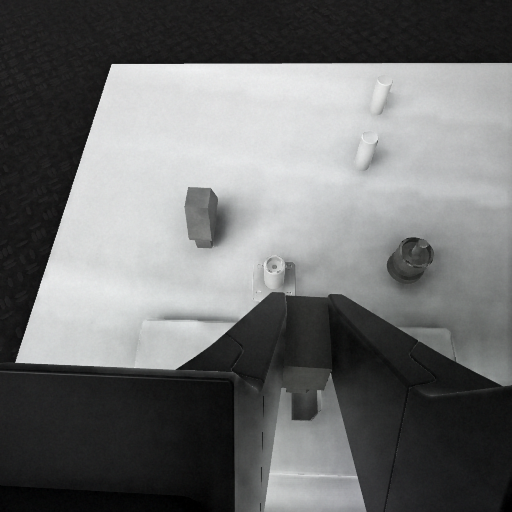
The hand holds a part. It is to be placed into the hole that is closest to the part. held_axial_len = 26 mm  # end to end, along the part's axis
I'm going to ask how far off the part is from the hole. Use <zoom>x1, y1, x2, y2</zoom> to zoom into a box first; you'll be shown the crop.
<zoom>210, 300, 350, 440</zoom>
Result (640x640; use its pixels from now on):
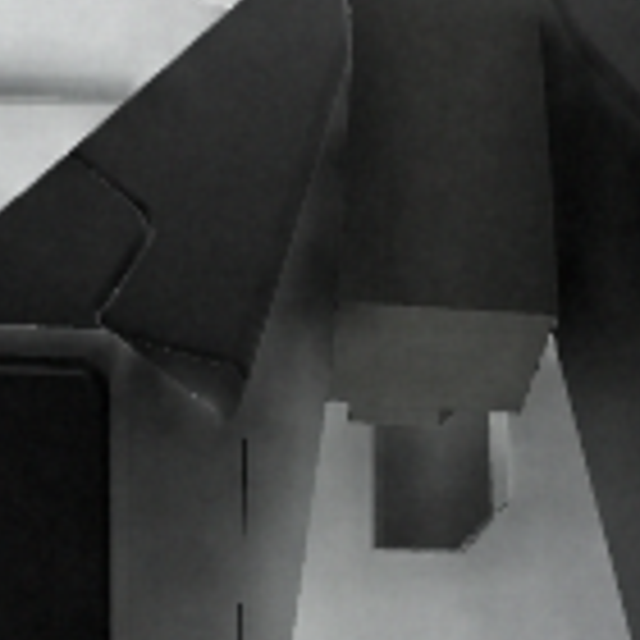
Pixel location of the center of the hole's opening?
(439, 418)
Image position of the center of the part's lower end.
(408, 308)
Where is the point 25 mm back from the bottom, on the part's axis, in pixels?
(442, 145)
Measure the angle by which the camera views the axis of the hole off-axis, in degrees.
9°
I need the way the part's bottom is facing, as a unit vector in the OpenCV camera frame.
[0.01, 0.62, 0.79]
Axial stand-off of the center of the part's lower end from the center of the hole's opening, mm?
Unclear when looking along the axis: probably 13 to 28 mm. A side view would help.
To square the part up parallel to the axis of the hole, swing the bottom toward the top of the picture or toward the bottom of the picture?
Up
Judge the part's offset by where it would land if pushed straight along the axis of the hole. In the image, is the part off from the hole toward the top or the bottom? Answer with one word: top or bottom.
top
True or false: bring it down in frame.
True
